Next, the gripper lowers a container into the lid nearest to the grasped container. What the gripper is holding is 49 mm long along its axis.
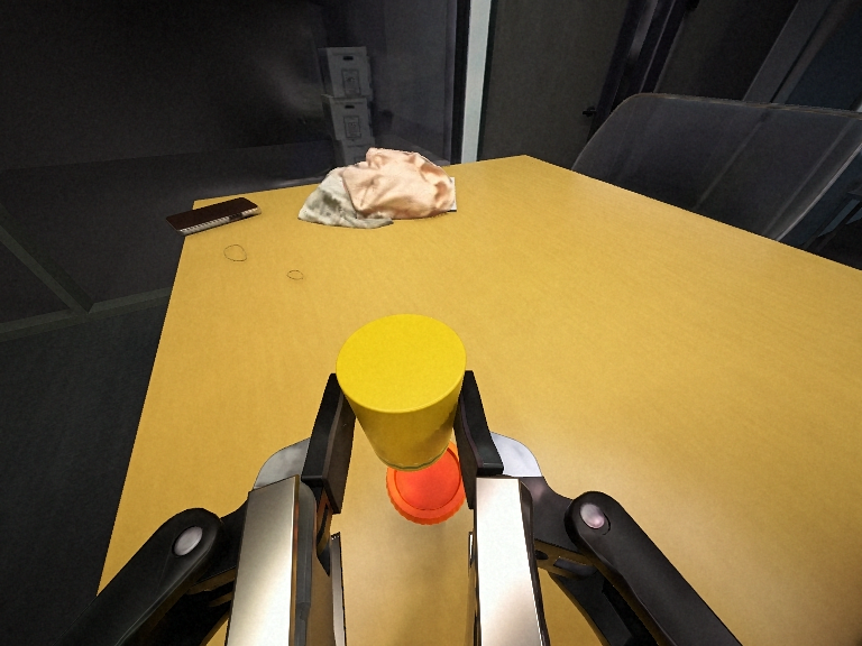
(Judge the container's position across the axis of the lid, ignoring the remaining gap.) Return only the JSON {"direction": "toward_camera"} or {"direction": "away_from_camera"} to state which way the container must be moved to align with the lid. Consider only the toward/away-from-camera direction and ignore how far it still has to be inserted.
{"direction": "away_from_camera"}
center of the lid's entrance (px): (427, 472)
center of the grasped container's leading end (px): (411, 431)
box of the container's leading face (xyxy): [371, 397, 451, 472]
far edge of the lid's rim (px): (425, 440)
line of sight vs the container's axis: 29 deg
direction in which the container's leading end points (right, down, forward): [0.02, 0.74, 0.67]
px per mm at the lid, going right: 1.7
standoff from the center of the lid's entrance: 61.5 mm
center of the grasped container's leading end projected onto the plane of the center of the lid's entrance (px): (415, 485)
